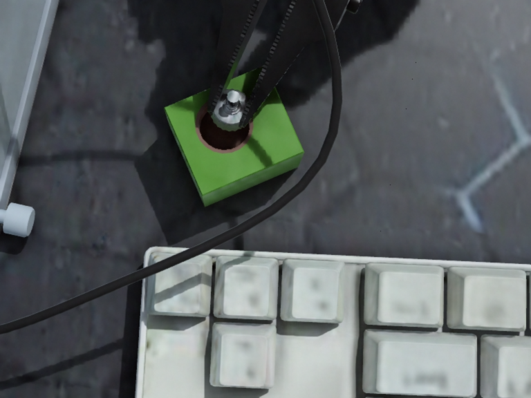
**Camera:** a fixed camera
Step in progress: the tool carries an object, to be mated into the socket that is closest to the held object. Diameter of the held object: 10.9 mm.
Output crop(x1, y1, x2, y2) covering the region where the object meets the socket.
crop(160, 50, 300, 190)
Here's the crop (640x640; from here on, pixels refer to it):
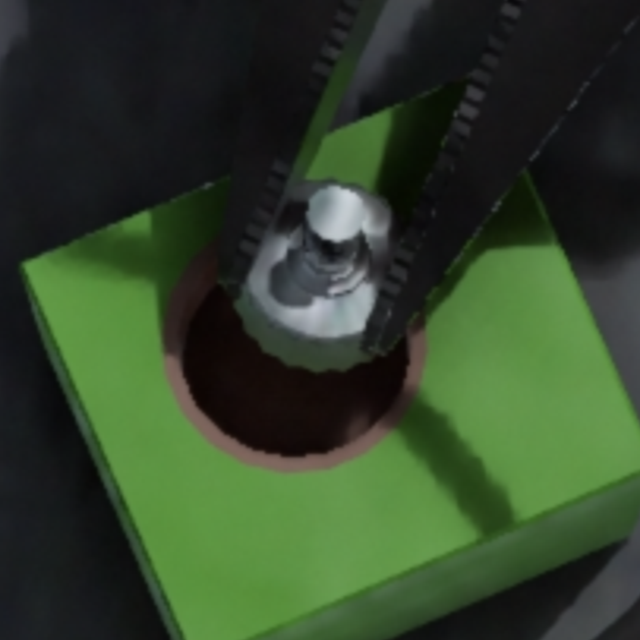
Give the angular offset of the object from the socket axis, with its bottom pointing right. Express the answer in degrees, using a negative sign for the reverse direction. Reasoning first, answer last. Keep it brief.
Bottom at [321, 291]
10 mm back along its center line: [332, 231]
If it were straight, that would be at [320, 258]
The difference has a component of 12.1 px right
At about 16.89 px/mm, that's 12.1 / 16.89 = 0.7 mm
Its upper end leans asin(0.7 / 10) = 4° that way, so its bottom points left
=> -4
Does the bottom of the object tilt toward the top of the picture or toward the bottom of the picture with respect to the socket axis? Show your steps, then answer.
Bottom at [321, 291]
10 mm back along its center line: [332, 231]
If it were straight, that would be at [320, 258]
The difference has a component of 28.2 px toward the top of the picture
At about 16.59 px/mm, that's 28.2 / 16.59 = 1.7 mm
Its upper end leans asin(1.7 / 10) = 10° that way, so its bottom points toward the bottom of the picture
=> down
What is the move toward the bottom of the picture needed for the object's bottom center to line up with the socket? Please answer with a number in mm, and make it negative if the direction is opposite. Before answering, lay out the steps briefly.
Bottom at [321, 291], socket at [294, 341]
Gap along the axis ≈ 3.2 mm
Pushed straight in, it lands at [321, 301]
Its miss has a component of 40.3 px toward the top of the picture
Scale that way ≈ 15.92 px/mm
Offset = 40.3 / 15.92 = 2.5 mm
=> 2.5
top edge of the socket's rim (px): [295, 226]
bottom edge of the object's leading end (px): [321, 376]
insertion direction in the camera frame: [-0.03, 0.11, 0.99]
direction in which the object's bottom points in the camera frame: [-0.10, 0.28, 0.95]
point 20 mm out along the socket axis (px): [291, 278]
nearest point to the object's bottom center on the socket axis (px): [294, 332]
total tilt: 11°
